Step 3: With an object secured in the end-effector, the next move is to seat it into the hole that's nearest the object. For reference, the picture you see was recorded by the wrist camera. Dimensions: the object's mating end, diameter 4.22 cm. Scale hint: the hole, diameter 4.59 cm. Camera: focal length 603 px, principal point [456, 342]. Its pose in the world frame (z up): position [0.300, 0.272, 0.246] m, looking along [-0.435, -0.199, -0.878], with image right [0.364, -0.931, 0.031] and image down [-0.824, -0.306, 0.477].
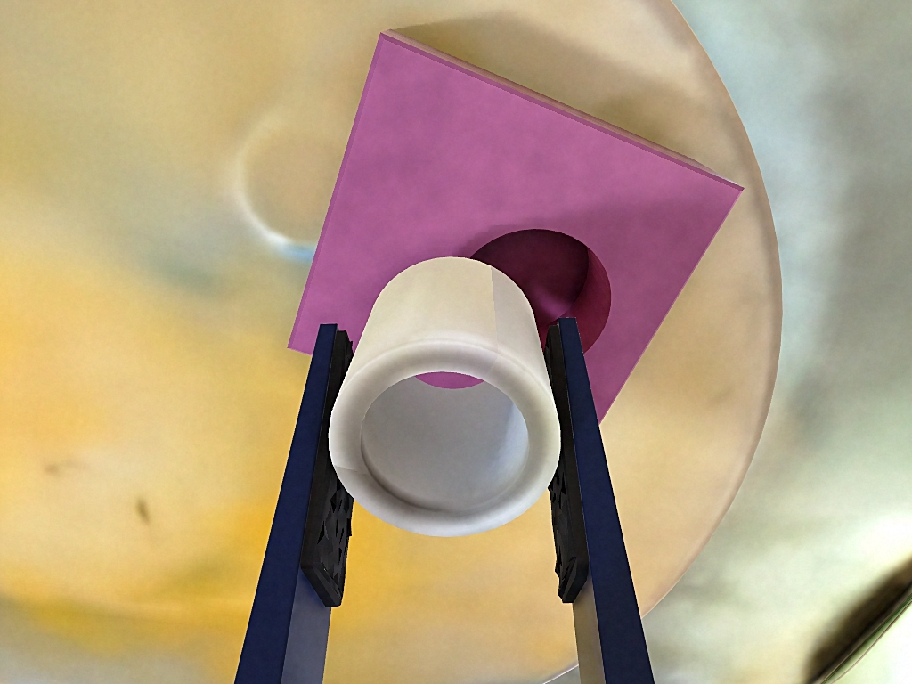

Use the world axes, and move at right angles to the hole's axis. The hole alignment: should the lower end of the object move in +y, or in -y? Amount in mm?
-y, 21.8 mm

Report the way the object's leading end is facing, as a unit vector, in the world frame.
[-0.03, -0.07, -1.00]

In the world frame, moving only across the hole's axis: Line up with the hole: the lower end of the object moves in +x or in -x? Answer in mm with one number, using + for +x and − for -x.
6.5

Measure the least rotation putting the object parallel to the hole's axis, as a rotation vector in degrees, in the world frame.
[4, -2, 0]

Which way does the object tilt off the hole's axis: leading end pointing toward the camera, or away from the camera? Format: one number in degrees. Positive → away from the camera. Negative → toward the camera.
4

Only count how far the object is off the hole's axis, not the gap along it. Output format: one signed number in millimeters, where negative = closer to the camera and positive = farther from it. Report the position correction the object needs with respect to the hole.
6.3

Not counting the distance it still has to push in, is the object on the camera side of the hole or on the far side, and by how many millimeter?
On the camera side, 6.3 mm.

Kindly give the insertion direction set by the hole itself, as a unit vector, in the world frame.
[0.00, 0.00, -1.00]

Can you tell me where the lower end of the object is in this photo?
[452, 336]

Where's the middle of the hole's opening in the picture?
[530, 307]

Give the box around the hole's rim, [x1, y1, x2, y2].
[449, 229, 610, 376]

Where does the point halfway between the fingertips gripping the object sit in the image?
[449, 360]

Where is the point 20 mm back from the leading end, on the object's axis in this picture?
[449, 374]

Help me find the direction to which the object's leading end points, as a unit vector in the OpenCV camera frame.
[0.02, -0.43, 0.90]

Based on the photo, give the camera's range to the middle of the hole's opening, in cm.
17.3 cm

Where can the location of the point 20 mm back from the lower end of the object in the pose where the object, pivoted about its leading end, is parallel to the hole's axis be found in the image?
[454, 378]

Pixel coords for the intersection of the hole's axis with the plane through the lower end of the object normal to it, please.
[541, 341]

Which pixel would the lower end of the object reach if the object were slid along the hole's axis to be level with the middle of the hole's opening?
[450, 302]
